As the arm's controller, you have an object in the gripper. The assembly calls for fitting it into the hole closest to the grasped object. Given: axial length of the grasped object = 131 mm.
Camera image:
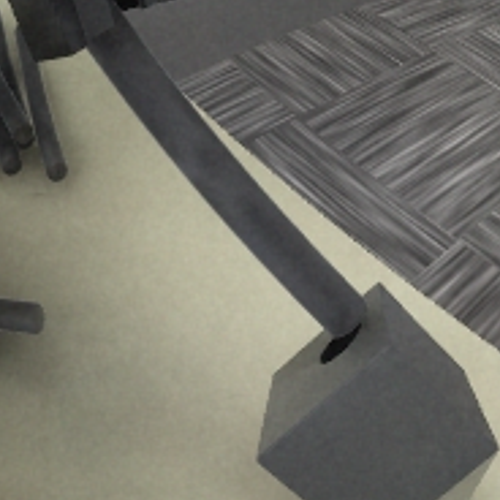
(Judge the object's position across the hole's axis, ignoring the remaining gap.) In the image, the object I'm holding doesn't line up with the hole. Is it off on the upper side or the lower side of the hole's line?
upper
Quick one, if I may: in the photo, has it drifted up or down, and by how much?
Up, 5.3 mm
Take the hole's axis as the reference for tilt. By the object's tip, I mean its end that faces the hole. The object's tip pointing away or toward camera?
toward
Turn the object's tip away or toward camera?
away
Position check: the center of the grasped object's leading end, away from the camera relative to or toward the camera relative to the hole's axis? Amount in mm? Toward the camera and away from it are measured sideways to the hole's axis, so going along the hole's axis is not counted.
Unclear from this view: probably between 6.0 mm toward and 4.0 mm away. A closer look or another angle would help.
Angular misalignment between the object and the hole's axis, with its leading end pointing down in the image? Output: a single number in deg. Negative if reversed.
-1
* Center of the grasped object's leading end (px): [354, 323]
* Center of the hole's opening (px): [340, 342]
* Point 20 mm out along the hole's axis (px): [278, 278]
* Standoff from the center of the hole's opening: 1.6 mm
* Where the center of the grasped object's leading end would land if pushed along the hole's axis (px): [358, 328]
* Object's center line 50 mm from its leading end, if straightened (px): [201, 149]
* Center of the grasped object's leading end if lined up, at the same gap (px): [335, 337]
